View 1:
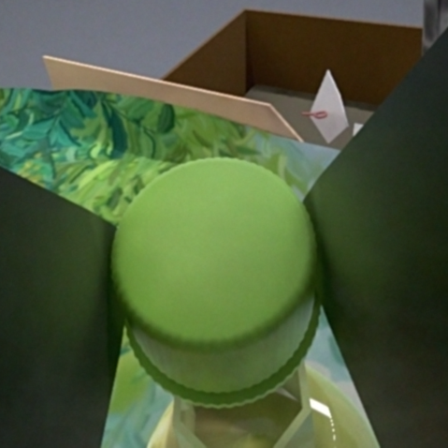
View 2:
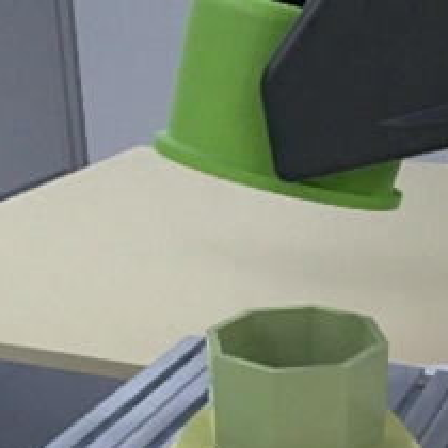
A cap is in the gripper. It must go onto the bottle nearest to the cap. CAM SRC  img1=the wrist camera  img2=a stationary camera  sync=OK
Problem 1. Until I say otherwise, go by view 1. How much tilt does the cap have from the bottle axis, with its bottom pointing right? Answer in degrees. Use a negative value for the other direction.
-0.8
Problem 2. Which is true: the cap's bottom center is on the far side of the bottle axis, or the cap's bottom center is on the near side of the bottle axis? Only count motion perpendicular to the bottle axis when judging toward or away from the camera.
far side
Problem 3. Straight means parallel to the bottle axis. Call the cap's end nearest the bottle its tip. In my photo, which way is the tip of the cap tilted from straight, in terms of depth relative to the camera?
Away from the camera
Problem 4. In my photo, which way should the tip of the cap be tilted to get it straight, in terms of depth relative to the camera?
Toward the camera
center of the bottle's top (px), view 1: [241, 388]
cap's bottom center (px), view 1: [222, 296]
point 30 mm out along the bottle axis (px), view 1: [218, 280]
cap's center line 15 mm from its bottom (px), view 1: [215, 254]
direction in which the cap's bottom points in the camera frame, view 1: [0.05, 0.69, 0.72]
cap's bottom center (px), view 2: [276, 175]
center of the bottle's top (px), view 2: [295, 335]
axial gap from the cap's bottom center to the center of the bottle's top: 2.27 cm
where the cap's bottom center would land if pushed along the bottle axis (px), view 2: [276, 337]
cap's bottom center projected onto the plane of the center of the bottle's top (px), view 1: [238, 374]
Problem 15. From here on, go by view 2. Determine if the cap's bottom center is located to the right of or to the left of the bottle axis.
left
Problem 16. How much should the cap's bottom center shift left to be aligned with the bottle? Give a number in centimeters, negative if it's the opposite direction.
-0.26
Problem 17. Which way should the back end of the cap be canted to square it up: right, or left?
It should be canted left.
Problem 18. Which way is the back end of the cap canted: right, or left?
It's canted right.
